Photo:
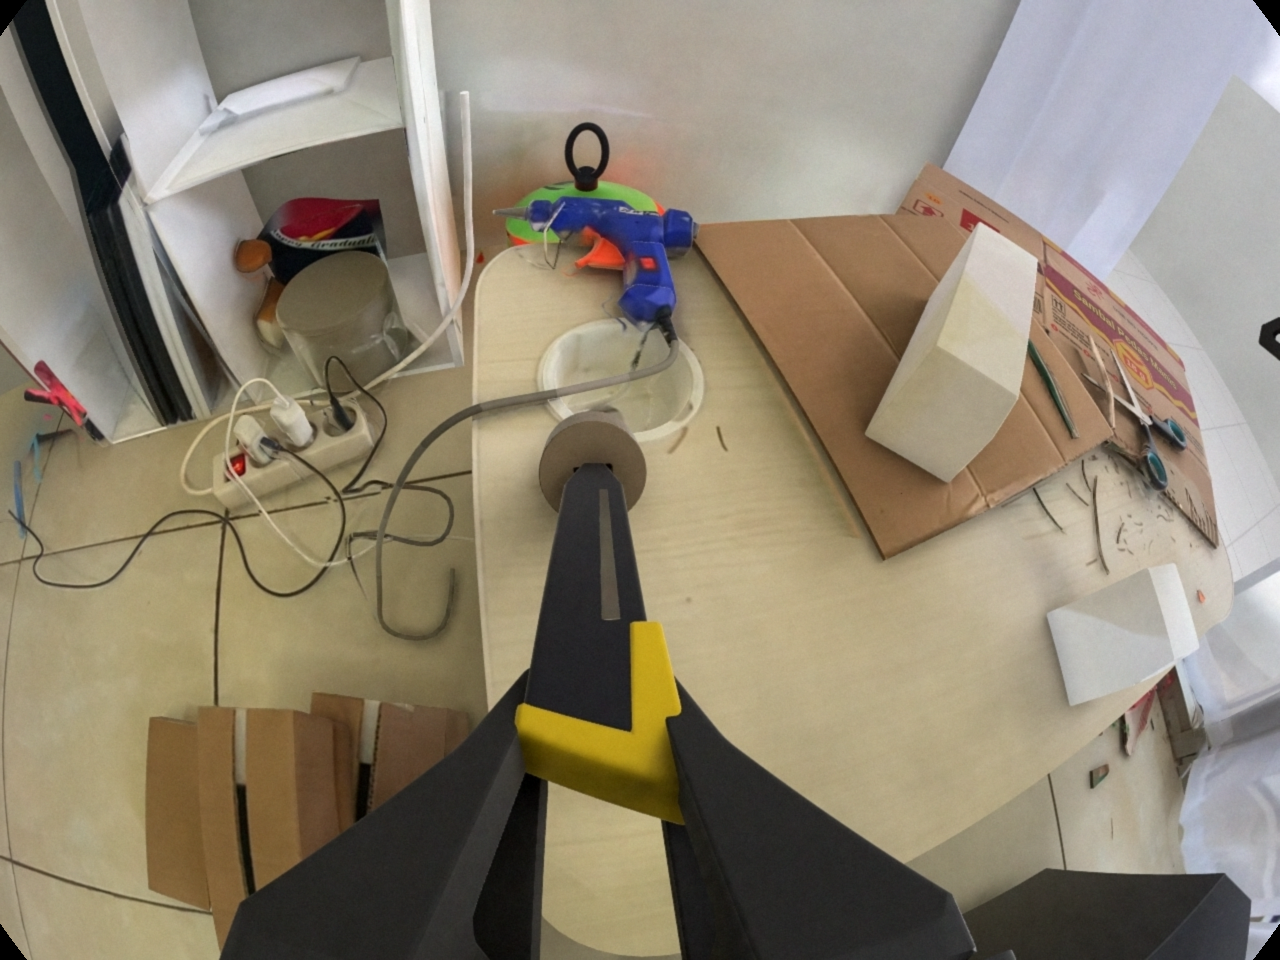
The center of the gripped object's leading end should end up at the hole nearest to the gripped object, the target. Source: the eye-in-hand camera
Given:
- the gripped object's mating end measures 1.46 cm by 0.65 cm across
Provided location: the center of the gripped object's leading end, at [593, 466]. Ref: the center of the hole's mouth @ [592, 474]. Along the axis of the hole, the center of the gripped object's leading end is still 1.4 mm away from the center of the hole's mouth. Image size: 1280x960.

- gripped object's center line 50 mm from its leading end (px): [593, 529]
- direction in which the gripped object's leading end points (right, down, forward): [-0.08, -0.37, 0.92]
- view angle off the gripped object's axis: 21°
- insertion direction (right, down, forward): [-0.10, -0.28, 0.95]
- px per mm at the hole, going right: 2.7
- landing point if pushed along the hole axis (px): [593, 465]

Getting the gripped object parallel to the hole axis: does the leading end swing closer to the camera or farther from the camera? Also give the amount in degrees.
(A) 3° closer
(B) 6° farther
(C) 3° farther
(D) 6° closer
B

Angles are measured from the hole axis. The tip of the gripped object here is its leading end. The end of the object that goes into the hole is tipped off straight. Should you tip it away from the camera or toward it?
away

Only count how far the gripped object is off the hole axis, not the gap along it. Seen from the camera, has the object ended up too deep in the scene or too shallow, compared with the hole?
Too shallow

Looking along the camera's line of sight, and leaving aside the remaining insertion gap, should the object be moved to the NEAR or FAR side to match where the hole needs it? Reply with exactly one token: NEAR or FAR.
FAR

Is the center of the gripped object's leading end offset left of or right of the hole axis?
right

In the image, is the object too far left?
No

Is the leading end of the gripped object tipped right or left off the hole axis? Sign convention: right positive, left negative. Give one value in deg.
2

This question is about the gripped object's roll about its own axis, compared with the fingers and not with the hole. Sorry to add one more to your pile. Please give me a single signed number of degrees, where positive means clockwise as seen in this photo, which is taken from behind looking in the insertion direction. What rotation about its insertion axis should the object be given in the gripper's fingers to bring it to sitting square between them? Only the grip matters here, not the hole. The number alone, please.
-3

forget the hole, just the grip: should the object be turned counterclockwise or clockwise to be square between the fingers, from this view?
counterclockwise

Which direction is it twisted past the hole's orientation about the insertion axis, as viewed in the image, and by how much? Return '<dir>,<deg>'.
clockwise,7

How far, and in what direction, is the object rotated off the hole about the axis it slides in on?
7 degrees clockwise
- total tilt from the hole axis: 6°
